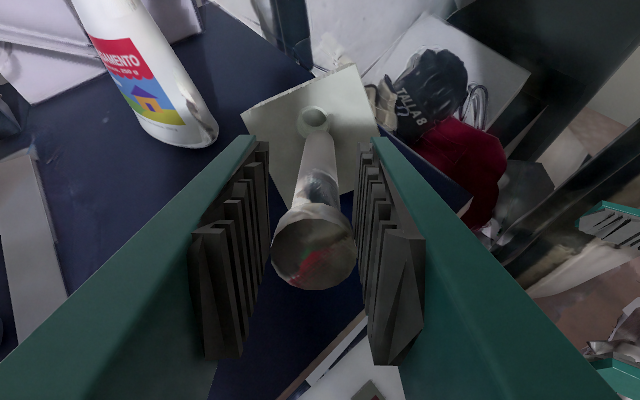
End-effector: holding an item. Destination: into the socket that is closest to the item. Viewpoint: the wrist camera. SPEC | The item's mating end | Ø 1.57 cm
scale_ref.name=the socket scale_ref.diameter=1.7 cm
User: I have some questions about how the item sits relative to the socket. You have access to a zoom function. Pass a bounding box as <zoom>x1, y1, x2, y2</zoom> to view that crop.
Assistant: <zoom>270, 90, 380, 200</zoom>
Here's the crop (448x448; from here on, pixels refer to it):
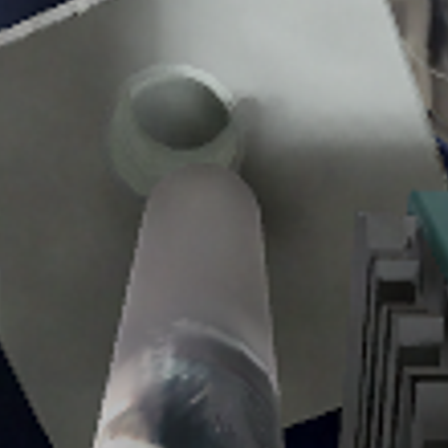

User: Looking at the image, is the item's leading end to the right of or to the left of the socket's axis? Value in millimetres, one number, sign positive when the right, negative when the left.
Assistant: 4.1

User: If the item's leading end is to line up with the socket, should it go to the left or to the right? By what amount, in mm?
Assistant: 4.1 mm left

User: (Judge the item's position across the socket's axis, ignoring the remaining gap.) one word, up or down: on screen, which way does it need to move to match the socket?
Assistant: up

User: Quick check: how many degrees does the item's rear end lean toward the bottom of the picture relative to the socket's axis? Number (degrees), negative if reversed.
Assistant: 1
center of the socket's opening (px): [171, 139]
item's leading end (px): [202, 220]
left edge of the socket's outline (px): [108, 139]
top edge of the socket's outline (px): [171, 73]
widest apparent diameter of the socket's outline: 130 px
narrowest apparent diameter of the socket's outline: 125 px
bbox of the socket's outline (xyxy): [108, 74, 234, 202]
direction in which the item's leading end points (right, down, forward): [0.01, -0.43, 0.90]

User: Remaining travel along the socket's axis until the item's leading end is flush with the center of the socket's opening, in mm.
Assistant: Can't tell exactly from nearly end-on: about 0 to 10 mm. A look from the side would settle it.
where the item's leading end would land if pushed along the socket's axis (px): [202, 216]
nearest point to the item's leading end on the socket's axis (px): [171, 142]
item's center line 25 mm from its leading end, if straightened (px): [197, 270]
